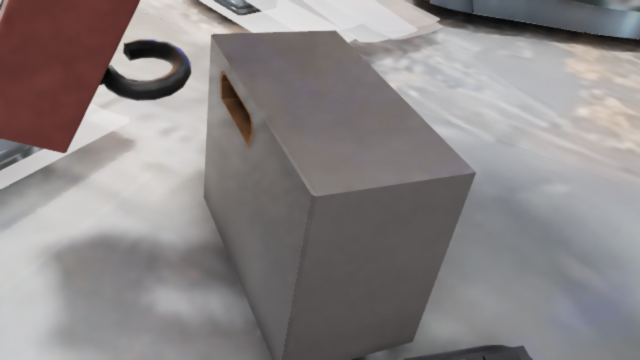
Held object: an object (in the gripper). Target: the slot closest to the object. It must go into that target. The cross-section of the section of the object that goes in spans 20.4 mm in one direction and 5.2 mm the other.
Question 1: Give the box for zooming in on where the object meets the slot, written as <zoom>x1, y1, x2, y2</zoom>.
<zoom>60, 0, 300, 240</zoom>
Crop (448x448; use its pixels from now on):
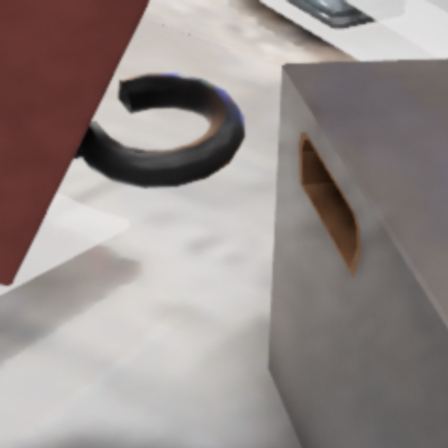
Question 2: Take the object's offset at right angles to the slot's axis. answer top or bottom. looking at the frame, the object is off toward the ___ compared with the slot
top
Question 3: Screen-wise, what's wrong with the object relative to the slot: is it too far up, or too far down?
It's too far up on the screen.
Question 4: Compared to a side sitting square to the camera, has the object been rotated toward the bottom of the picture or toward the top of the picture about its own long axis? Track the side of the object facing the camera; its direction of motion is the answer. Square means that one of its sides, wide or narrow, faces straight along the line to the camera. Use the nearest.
down
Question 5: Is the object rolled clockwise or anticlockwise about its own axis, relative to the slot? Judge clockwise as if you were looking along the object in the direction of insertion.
clockwise
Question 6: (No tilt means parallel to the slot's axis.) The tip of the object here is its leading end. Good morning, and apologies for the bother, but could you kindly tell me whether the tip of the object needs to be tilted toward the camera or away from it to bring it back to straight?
Away
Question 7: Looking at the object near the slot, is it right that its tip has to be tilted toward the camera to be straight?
No
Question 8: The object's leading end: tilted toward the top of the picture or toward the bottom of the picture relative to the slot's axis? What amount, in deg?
up, 6°
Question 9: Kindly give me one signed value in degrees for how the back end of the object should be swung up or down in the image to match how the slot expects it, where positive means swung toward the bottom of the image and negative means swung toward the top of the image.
-6°
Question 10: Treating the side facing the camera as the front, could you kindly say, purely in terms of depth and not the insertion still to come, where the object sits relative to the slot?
Behind it
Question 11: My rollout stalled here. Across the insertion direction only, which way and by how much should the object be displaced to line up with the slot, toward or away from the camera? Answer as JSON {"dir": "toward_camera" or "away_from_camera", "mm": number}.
{"dir": "toward_camera", "mm": 9.5}
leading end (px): (244, 115)
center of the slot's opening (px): (327, 200)
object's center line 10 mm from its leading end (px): (161, 128)
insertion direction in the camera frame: [0.91, -0.13, 0.40]
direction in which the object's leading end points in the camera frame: [0.92, -0.21, 0.33]
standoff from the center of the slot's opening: 6.8 mm
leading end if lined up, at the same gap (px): (271, 204)
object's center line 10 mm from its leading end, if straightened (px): (160, 119)
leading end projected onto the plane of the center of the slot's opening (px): (298, 113)
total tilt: 7°
